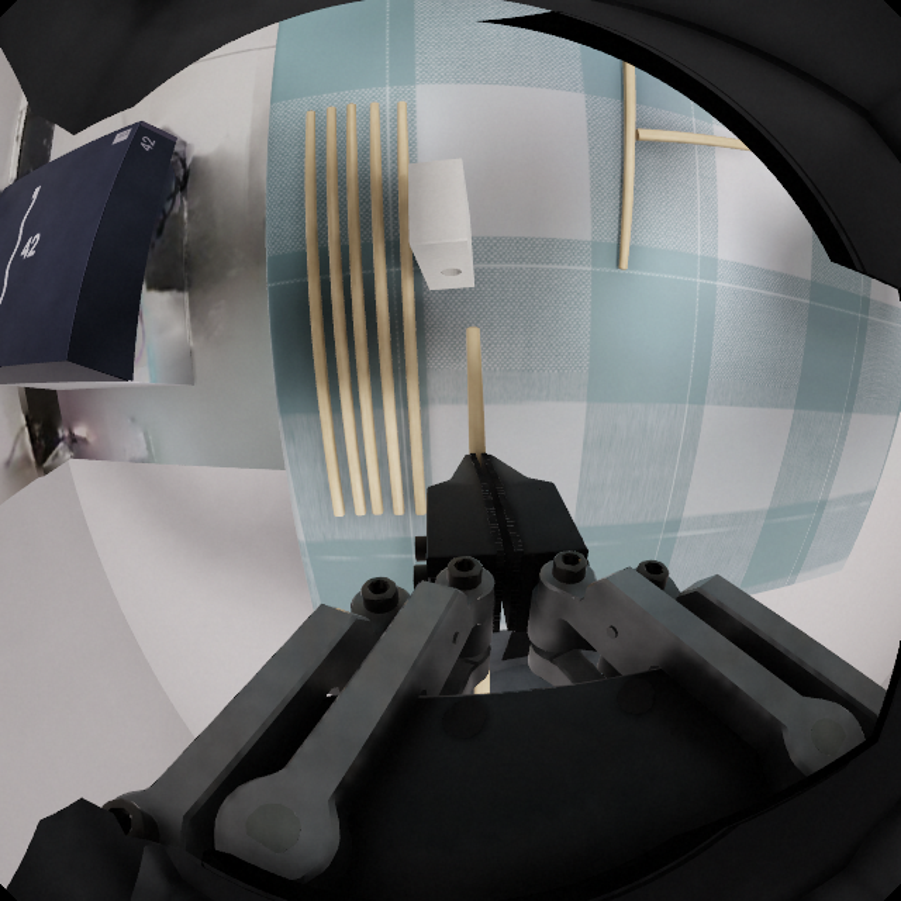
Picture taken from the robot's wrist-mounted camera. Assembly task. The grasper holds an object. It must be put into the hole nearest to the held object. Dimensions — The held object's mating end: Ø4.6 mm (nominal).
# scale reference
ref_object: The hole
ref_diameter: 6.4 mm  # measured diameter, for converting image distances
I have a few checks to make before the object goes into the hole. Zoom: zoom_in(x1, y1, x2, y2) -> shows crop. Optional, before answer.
zoom_in(370, 210, 620, 460)
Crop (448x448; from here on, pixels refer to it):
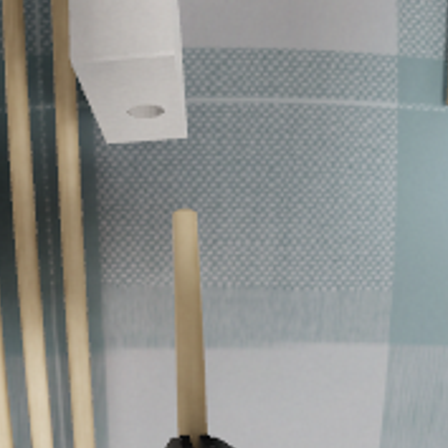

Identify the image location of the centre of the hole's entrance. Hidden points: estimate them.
(146,111)

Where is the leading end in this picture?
(184,210)

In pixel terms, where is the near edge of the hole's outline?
(145,104)

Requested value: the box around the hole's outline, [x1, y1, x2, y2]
[127, 104, 164, 118]

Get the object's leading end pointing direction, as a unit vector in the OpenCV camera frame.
[-0.03, -1.00, -0.04]

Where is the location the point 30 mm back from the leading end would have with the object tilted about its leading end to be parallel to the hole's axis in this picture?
(193,384)

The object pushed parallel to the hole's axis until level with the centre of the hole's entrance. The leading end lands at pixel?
(178,110)

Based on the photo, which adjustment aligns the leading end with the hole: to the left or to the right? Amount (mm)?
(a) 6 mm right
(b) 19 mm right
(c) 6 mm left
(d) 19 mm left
c

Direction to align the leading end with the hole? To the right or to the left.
Left

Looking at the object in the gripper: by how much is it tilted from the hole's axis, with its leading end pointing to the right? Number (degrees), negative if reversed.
1

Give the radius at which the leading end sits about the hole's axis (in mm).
6 mm
